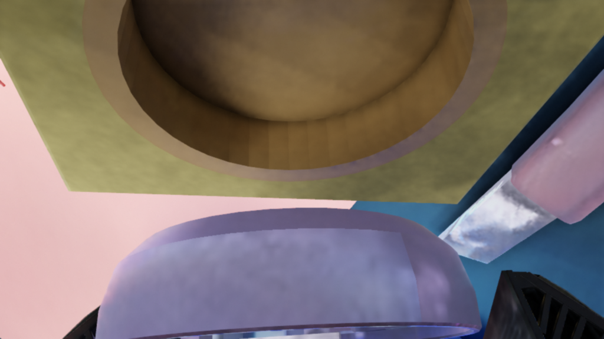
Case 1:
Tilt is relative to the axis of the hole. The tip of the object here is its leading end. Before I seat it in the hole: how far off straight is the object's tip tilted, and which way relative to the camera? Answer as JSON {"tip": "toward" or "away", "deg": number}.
{"tip": "toward", "deg": 10}
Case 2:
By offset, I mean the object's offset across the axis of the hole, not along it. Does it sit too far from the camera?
Yes.
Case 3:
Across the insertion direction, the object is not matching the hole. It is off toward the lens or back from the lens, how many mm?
Back from the lens, 18.1 mm.
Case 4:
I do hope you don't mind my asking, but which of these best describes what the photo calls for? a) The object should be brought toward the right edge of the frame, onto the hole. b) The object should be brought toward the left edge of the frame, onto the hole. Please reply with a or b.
a
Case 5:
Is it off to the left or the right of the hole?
left
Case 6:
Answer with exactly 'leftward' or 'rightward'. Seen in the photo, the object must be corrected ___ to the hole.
rightward
